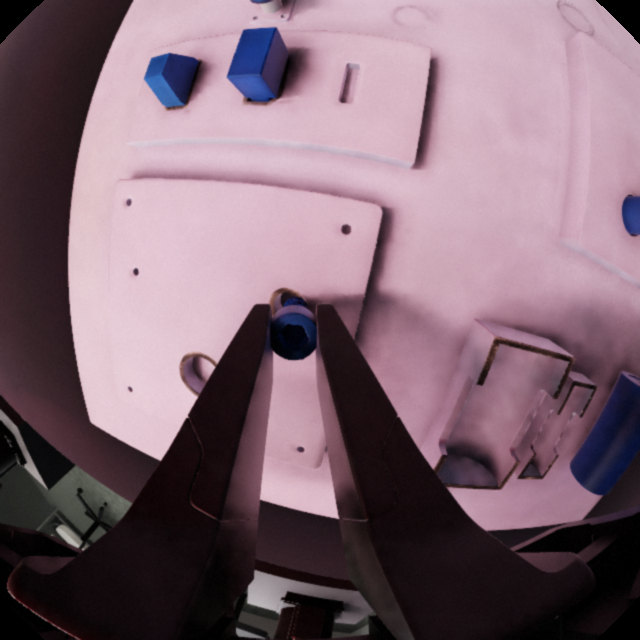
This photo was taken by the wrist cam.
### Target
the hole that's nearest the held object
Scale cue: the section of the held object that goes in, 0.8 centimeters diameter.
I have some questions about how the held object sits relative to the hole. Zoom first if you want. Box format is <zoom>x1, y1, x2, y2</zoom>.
<zoom>250, 250, 350, 350</zoom>
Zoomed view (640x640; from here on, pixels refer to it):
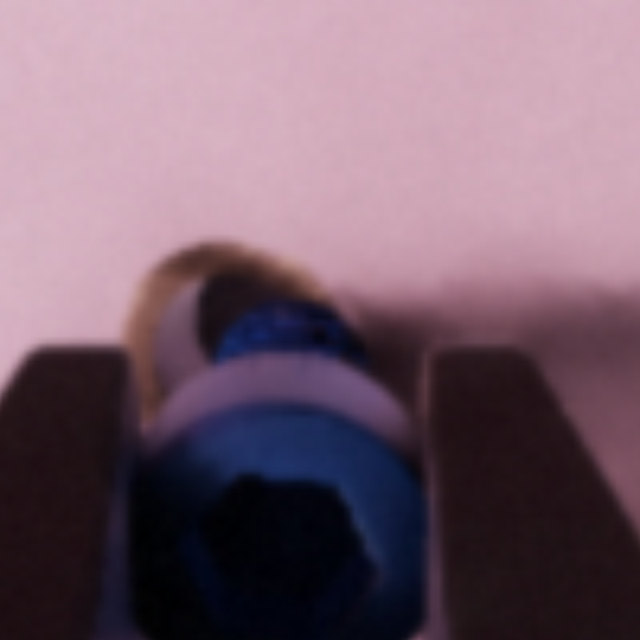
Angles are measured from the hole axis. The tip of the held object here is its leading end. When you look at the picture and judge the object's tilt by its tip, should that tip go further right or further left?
The tip should go further right.
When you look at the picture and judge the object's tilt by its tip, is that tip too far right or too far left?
The tip is too far left.
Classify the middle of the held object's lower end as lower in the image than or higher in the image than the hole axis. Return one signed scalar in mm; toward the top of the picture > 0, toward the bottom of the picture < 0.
-0.2
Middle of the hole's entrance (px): (235, 359)
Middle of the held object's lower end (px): (292, 371)
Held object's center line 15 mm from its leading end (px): (285, 458)
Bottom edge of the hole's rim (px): (238, 444)
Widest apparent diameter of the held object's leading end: 155 px
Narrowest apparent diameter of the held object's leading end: 148 px
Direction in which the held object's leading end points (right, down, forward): [-0.06, -0.30, 0.95]
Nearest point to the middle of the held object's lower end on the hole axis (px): (228, 365)
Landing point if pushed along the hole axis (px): (298, 364)
